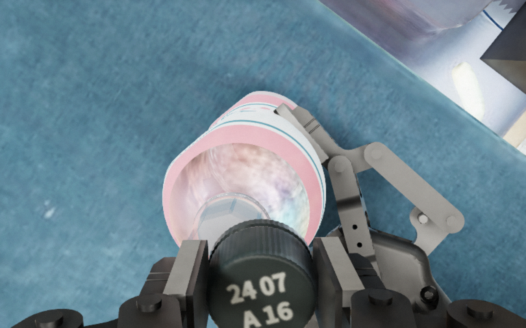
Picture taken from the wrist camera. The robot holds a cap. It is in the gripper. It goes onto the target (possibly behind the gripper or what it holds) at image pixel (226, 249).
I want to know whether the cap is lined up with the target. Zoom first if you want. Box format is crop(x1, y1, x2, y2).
crop(120, 48, 400, 328)
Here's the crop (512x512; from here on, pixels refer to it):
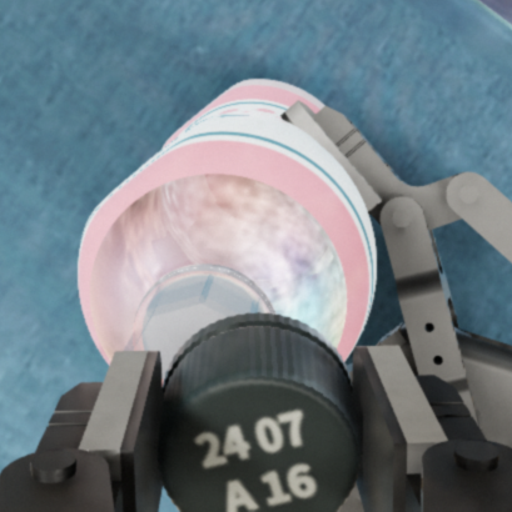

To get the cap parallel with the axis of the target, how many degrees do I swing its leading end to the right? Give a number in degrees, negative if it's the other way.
6

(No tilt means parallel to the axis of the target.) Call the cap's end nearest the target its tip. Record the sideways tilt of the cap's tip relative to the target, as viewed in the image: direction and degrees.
Left, 6°

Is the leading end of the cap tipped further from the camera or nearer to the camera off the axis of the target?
nearer

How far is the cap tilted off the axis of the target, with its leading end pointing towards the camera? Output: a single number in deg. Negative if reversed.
7
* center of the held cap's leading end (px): (257, 396)
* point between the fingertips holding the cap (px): (259, 423)
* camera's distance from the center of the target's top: 16.6 cm
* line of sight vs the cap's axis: 31°
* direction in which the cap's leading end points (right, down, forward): [-0.03, -0.35, 0.94]
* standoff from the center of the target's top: 4.6 mm
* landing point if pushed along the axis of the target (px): (258, 386)
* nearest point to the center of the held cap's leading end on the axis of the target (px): (192, 378)
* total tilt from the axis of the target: 10°
